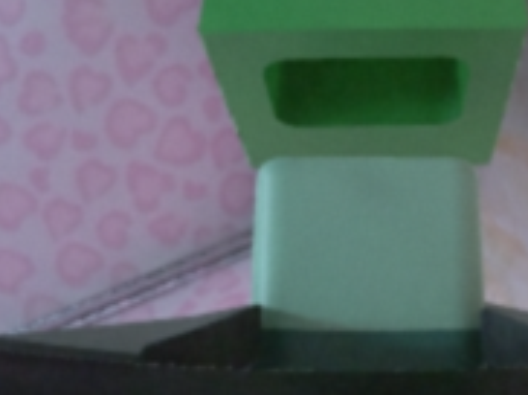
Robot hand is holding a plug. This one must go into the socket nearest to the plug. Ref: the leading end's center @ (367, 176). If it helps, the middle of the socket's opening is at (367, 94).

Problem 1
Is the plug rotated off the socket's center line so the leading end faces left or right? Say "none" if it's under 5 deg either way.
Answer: none
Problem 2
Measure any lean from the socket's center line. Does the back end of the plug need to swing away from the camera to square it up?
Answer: No
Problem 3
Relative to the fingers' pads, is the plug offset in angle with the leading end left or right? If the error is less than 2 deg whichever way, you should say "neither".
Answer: neither
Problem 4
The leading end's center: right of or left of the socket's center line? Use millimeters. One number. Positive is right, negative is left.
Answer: 0.1
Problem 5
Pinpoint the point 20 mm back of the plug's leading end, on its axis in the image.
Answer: (367, 276)
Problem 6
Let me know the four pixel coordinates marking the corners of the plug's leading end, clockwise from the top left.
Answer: (257, 152), (478, 154), (460, 195), (274, 195)
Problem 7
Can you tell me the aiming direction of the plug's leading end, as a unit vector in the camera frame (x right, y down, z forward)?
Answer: [-0.02, -0.92, 0.38]
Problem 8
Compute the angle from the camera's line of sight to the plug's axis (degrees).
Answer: 71
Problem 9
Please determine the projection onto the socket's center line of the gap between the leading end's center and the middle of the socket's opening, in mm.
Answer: 19.9
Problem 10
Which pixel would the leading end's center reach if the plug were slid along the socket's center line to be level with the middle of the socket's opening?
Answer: (367, 90)
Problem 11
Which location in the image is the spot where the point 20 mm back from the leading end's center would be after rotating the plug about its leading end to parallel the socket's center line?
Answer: (368, 274)
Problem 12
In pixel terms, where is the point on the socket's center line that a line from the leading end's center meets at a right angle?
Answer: (367, 179)
